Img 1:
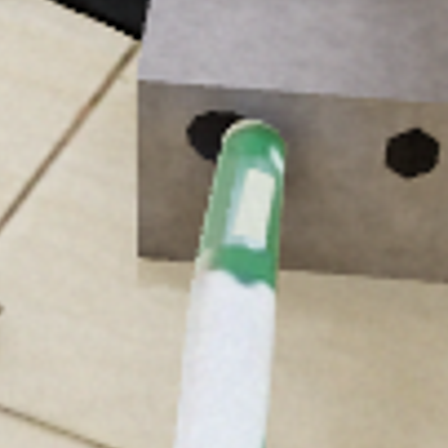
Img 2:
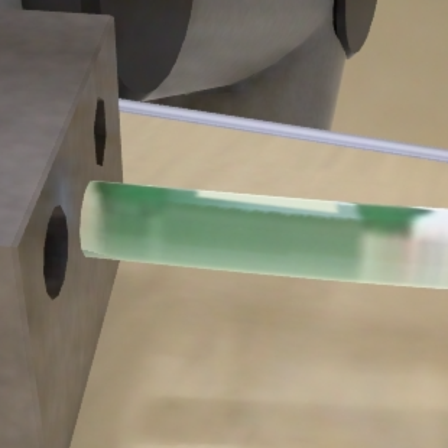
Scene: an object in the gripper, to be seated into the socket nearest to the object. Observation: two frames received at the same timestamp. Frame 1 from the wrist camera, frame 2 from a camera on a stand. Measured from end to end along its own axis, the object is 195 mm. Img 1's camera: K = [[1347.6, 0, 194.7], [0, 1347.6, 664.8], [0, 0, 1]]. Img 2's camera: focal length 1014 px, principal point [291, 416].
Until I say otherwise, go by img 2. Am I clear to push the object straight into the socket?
Not yet. Shift the object 4.3 mm toward the bottom of the picture and 3.6 mm to the near side. Then push it straight in.
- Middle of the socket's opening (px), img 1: [225, 139]
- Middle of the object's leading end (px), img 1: [255, 143]
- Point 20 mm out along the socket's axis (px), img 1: [216, 211]
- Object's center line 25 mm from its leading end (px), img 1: [243, 238]
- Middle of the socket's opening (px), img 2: [56, 252]
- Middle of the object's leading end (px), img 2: [88, 218]
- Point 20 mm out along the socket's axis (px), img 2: [226, 262]
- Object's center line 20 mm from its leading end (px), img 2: [253, 232]
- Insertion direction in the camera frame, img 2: [-1.00, -0.05, -0.03]
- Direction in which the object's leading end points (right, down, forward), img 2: [-1.00, -0.08, -0.03]
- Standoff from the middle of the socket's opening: 3.0 mm
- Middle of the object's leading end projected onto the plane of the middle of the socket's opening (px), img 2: [63, 217]
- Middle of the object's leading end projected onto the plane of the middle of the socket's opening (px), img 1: [256, 132]
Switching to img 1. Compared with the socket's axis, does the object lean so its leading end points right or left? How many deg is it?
Right, 1°
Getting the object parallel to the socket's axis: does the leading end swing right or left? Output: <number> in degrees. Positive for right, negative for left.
-1
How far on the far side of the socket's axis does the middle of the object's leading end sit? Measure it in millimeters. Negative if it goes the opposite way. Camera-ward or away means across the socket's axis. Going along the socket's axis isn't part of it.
-2.0
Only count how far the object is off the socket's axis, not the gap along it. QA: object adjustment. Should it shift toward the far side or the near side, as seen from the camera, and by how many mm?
Far side, 2.0 mm
